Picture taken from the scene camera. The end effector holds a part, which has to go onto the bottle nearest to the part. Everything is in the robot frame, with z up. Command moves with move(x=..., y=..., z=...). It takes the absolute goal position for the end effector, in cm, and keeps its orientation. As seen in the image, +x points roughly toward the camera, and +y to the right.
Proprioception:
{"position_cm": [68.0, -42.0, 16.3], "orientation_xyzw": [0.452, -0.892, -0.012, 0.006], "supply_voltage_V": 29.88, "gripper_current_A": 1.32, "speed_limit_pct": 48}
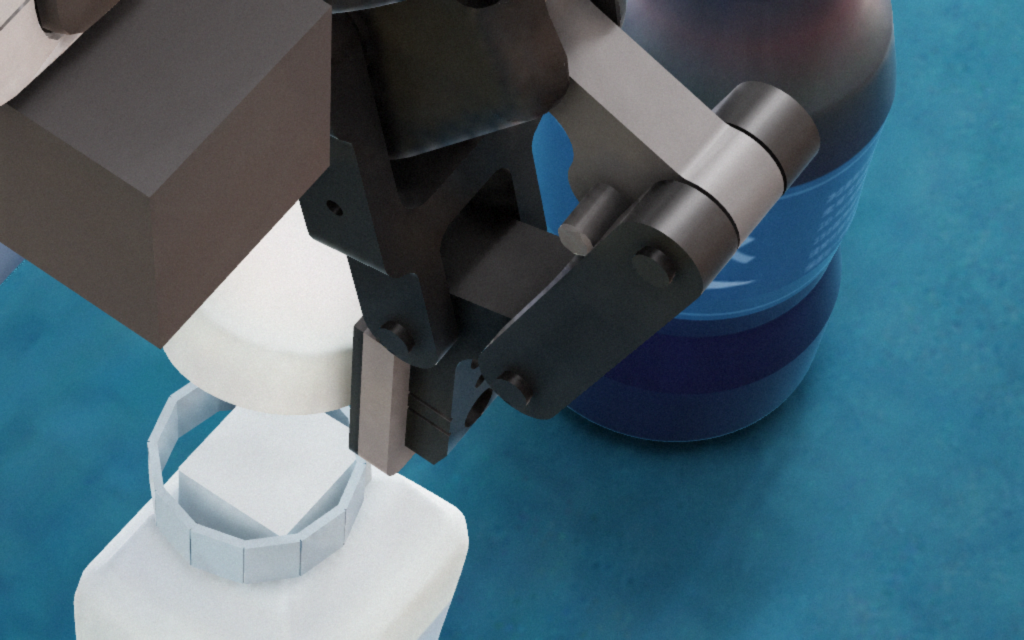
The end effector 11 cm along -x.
move(x=57.0, y=-42.0, z=16.3)
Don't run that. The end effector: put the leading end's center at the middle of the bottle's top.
move(x=68.5, y=-42.3, z=13.3)
